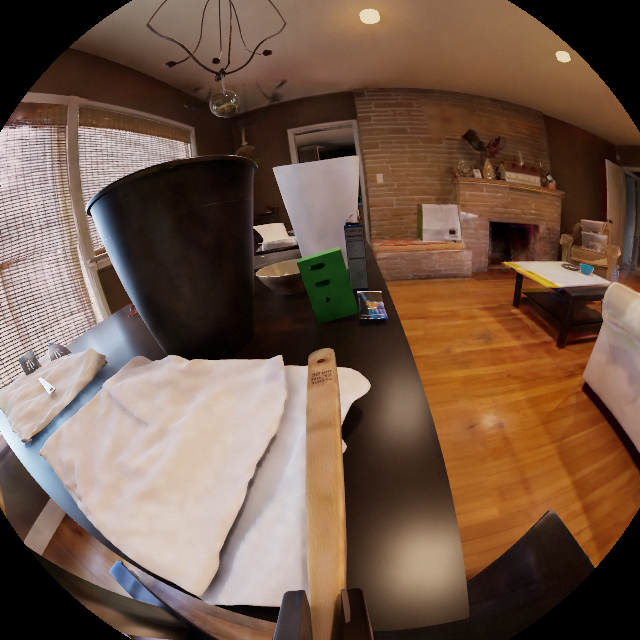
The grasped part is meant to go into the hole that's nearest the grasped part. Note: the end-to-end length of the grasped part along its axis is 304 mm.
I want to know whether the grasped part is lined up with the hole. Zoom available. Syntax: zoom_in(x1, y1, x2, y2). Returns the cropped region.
zoom_in(200, 220, 430, 450)
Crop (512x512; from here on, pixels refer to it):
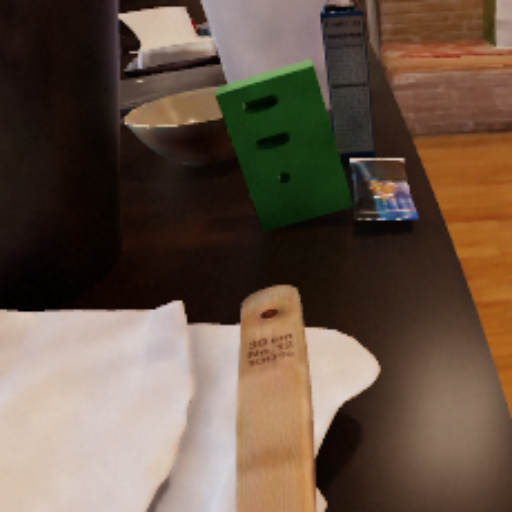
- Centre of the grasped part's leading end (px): (270,294)
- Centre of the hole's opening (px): (272,141)
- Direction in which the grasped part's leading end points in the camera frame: [-0.01, -0.36, 0.93]
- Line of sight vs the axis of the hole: 17°
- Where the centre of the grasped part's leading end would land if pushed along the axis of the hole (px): (267,142)
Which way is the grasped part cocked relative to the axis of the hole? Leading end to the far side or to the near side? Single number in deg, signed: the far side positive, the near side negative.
+4
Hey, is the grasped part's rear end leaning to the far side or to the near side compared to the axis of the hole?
Near side
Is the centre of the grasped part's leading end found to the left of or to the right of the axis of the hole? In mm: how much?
Left, 4.2 mm
